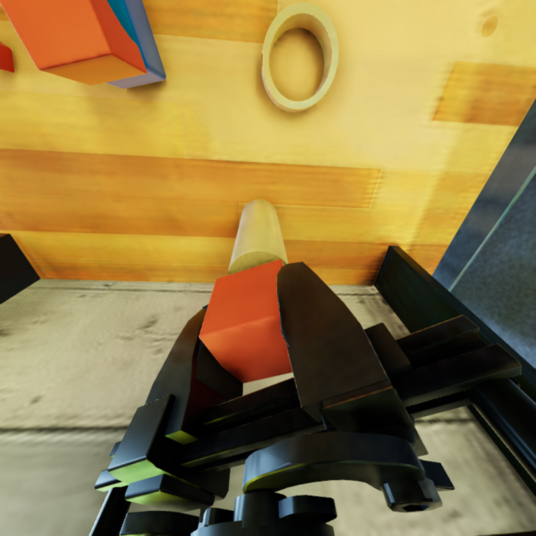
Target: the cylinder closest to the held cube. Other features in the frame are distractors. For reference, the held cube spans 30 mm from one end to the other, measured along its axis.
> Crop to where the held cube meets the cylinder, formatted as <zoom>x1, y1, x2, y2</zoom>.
<zoom>180, 190, 330, 340</zoom>
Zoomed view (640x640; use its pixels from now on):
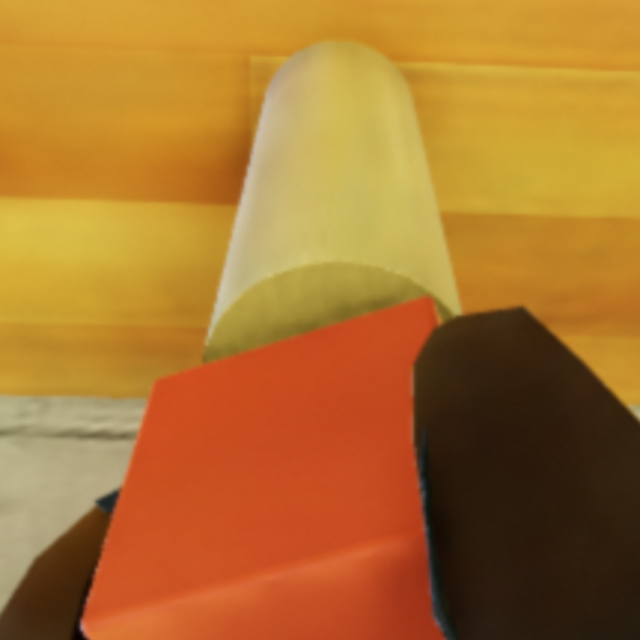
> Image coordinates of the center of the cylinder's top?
(338, 381)
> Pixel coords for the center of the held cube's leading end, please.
(339, 445)
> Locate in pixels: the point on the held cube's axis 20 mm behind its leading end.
(339, 593)
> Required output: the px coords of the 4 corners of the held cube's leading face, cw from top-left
(152, 376), (431, 290), (506, 507), (265, 571)
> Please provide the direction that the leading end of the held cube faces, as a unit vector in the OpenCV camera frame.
[-0.03, -0.53, 0.85]
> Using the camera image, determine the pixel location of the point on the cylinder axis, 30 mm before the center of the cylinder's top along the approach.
(338, 603)
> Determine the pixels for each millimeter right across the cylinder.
9.3
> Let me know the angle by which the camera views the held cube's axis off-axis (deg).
39°
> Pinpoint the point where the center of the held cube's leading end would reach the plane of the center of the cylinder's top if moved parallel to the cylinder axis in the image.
(339, 418)
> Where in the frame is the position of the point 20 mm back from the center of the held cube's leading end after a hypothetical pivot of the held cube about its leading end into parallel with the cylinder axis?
(339, 594)
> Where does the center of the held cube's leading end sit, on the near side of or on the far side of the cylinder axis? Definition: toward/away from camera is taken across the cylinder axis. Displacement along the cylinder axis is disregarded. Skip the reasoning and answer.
far side
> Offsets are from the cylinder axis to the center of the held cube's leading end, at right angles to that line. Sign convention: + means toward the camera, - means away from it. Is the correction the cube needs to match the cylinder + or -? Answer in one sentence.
The correction is +.
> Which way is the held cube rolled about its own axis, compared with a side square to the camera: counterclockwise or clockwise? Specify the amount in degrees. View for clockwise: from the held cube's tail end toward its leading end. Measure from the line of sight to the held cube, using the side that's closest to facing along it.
counterclockwise, 20°
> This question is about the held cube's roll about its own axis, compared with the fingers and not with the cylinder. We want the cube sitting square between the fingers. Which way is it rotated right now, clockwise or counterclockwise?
Right now it's rotated clockwise, by 13°.
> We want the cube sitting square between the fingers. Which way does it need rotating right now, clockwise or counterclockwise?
It needs rotating counterclockwise, by 13°.
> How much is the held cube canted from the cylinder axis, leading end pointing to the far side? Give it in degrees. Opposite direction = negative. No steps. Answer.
1
